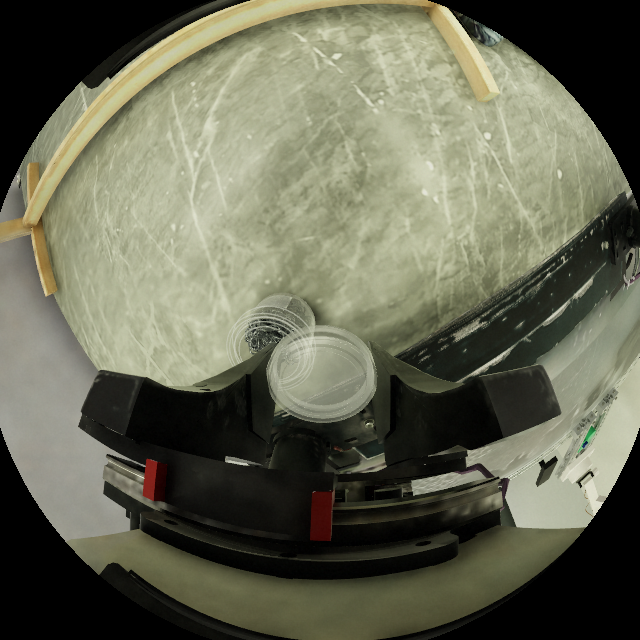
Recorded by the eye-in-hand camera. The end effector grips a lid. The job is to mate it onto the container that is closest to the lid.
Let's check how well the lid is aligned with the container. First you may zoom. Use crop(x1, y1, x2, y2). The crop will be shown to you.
crop(160, 190, 490, 520)
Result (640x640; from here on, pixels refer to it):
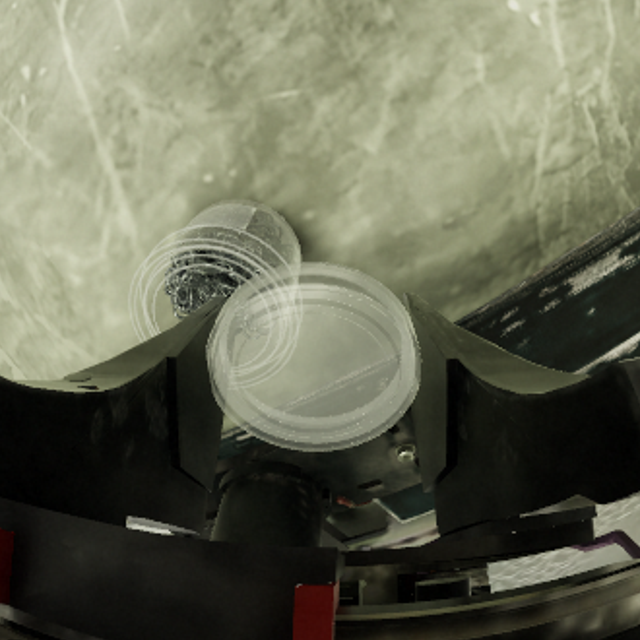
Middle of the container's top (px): [209, 321]
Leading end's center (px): [313, 353]
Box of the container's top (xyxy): [142, 255, 282, 378]
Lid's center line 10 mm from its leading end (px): [312, 375]
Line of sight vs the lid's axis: 36 deg
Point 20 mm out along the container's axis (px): [193, 357]
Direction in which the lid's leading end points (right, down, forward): [0.05, -0.39, 0.92]
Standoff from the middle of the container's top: 17 mm
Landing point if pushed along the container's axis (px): [316, 322]
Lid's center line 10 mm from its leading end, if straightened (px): [312, 375]
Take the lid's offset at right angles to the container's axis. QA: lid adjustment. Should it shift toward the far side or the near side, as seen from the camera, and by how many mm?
Far side, 11 mm
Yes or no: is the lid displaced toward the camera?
Yes
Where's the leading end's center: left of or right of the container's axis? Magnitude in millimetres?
Right, 34 mm
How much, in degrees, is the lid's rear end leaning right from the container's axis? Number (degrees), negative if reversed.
0
